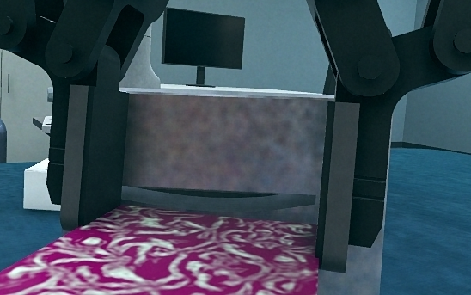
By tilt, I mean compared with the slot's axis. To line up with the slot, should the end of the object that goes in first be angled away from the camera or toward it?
toward
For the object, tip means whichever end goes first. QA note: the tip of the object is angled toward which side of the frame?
Right
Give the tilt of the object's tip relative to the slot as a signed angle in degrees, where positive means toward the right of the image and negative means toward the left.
+15°
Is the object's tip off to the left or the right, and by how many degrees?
The right, 15°
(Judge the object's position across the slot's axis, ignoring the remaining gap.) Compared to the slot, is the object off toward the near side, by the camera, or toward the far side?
Toward the far side, 0.8 mm.
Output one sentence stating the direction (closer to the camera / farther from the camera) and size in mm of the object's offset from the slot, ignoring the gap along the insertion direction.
The object is 0.8 mm farther from the camera.
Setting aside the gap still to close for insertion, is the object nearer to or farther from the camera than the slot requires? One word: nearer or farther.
farther
